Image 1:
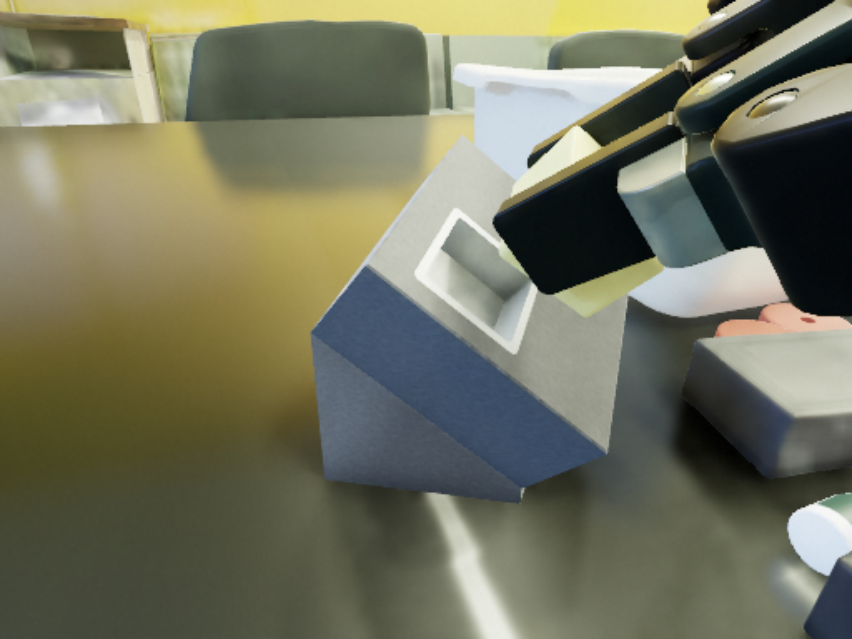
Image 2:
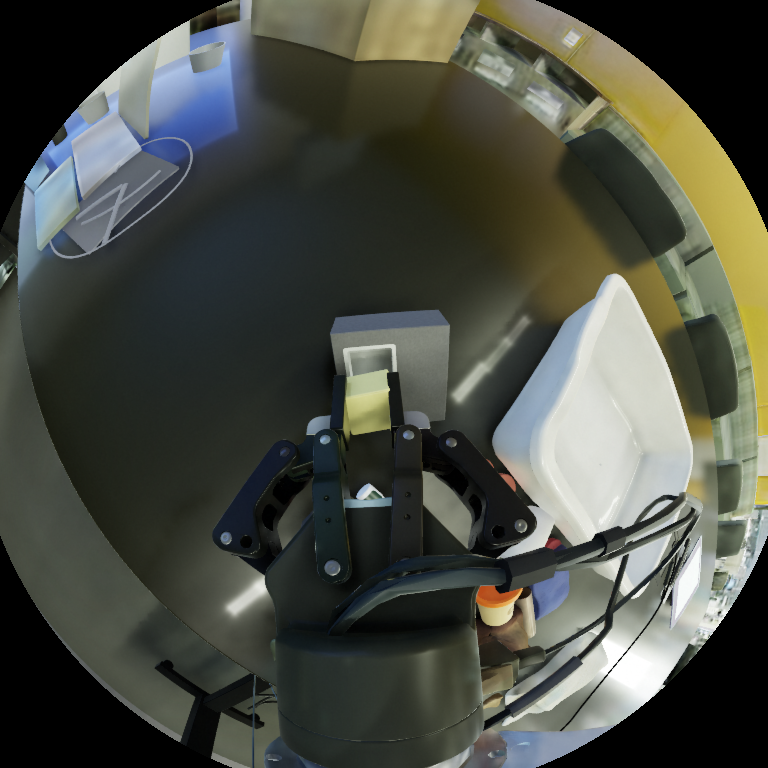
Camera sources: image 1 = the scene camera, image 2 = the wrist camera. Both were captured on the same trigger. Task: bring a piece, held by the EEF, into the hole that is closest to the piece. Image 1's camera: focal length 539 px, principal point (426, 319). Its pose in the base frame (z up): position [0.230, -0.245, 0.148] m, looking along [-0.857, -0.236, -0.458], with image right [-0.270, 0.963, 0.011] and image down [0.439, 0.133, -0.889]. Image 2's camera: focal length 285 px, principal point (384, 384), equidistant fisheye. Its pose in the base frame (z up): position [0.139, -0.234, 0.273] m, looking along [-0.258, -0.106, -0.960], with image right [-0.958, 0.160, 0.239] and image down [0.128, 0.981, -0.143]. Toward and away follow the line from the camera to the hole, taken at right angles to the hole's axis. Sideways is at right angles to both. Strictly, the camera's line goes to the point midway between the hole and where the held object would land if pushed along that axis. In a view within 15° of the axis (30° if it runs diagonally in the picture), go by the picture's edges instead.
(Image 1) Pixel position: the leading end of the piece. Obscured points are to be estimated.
(547, 250)
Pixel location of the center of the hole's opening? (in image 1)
(483, 276)
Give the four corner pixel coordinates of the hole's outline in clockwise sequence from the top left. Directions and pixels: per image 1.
(459, 216), (533, 278), (510, 344), (424, 275)
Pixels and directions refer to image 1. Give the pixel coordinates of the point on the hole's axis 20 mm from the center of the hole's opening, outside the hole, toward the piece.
(533, 232)
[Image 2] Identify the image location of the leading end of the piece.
(369, 391)
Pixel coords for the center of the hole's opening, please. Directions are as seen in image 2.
(371, 368)
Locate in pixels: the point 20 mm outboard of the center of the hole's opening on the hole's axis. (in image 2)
(371, 384)
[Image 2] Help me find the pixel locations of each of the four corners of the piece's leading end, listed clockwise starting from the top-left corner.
(341, 377), (387, 368), (396, 404), (353, 412)
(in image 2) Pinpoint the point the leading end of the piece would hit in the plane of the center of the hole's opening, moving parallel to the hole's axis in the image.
(369, 375)
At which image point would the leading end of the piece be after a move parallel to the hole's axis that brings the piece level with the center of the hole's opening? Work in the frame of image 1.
(497, 292)
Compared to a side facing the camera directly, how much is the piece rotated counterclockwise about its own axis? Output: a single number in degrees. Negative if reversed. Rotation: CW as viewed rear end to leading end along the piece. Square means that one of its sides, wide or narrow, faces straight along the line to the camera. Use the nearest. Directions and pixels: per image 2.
13.7
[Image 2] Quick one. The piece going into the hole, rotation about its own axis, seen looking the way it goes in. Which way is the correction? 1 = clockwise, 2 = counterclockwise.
1
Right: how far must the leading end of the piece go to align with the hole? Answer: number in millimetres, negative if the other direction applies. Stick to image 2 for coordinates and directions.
1.0
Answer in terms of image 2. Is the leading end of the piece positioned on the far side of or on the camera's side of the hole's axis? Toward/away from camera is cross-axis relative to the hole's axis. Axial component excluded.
far side
